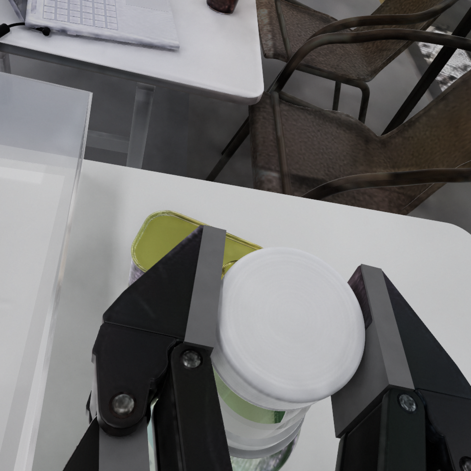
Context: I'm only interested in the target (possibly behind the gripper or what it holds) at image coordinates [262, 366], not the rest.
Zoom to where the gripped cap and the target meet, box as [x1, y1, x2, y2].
[160, 181, 450, 471]
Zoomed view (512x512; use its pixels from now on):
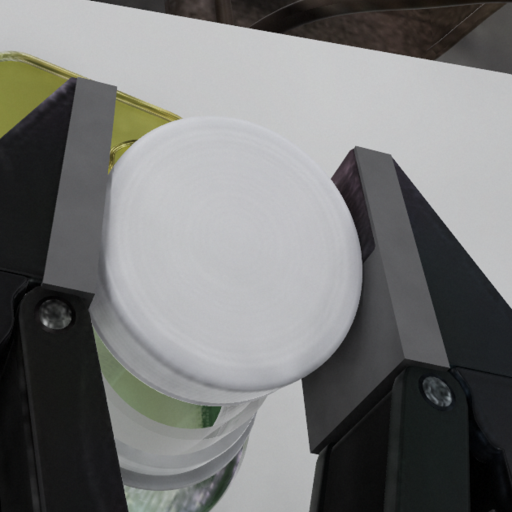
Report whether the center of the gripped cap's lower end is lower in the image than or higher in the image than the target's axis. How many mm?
higher, 2.4 mm
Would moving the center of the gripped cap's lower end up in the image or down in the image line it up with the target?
down
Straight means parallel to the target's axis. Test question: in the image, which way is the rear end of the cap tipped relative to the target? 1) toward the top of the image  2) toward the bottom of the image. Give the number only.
2
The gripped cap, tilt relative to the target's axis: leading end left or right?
right
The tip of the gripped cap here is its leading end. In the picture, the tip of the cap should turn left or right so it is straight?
left
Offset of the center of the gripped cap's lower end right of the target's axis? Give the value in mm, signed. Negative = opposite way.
-2.4
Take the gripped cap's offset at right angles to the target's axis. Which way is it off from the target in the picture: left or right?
Left
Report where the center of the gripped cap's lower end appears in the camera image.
(206, 264)
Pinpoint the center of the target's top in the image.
(180, 327)
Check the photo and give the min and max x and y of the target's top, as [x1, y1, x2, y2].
[77, 232, 278, 440]
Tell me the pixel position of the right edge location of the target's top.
(278, 338)
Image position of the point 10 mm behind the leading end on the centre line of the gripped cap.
(230, 243)
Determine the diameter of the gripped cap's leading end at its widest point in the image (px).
273 px
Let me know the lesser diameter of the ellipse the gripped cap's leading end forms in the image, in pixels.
241 px
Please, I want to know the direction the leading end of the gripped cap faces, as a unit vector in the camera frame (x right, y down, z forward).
[-0.24, 0.47, 0.85]
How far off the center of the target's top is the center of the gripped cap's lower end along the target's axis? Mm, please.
18.9 mm
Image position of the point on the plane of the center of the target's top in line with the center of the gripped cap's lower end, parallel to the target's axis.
(166, 312)
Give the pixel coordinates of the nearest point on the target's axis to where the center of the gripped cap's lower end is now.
(223, 281)
